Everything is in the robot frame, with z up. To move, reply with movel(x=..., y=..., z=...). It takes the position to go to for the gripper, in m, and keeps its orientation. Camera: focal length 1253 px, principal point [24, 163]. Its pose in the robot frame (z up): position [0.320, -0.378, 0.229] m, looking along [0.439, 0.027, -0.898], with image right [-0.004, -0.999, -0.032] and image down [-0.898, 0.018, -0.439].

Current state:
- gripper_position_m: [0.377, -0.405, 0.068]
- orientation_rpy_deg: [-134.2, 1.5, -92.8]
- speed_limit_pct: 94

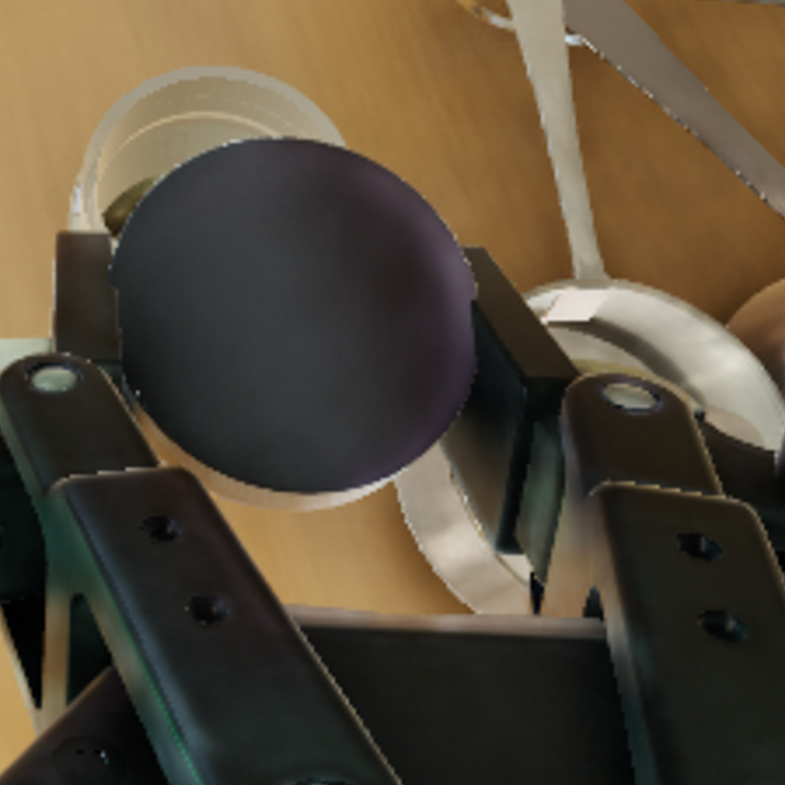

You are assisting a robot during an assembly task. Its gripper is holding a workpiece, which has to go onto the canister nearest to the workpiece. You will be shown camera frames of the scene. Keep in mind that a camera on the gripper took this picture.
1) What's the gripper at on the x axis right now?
0.377

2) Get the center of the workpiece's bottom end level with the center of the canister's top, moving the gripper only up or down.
movel(x=0.377, y=-0.405, z=0.061)

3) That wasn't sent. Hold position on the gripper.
movel(x=0.377, y=-0.405, z=0.068)
